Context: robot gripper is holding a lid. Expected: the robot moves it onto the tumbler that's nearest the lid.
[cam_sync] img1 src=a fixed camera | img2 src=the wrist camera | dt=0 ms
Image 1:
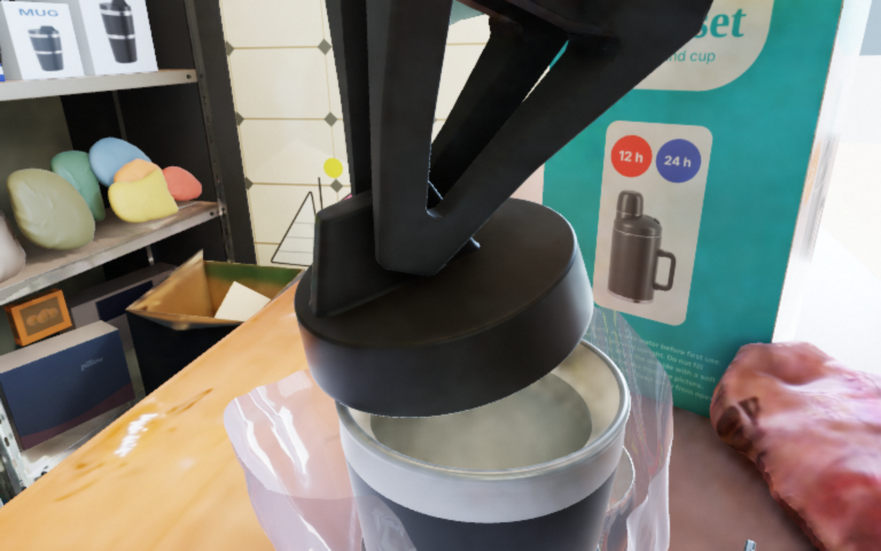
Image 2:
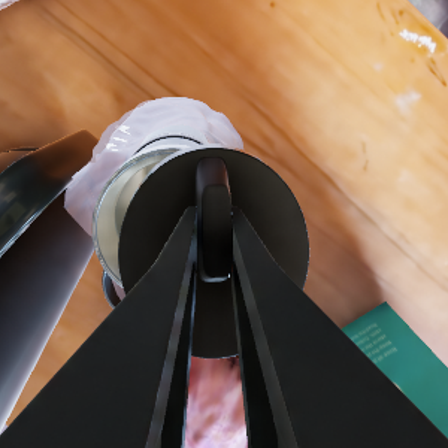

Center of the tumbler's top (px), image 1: (479, 376)
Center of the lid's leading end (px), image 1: (446, 314)
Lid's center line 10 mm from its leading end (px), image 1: (438, 282)
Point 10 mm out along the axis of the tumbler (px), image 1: (480, 339)
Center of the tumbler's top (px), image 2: (171, 225)
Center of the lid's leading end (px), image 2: (212, 233)
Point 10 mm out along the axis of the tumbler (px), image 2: (170, 237)
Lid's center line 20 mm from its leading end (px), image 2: (216, 247)
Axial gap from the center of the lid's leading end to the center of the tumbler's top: 9.1 mm
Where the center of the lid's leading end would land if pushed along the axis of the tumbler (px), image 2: (210, 222)
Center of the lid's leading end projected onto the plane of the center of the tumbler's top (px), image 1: (447, 345)

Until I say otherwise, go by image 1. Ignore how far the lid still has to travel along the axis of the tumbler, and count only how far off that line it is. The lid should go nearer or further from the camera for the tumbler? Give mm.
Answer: Nearer, 15.4 mm.

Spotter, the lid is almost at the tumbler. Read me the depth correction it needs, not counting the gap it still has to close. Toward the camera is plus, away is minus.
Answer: +15.4 mm

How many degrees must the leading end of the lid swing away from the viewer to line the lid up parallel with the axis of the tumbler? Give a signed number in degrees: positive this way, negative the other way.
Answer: -9

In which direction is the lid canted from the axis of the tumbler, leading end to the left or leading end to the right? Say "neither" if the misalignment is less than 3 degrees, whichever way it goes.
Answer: Right

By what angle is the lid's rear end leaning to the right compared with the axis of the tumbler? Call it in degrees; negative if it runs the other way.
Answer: -12
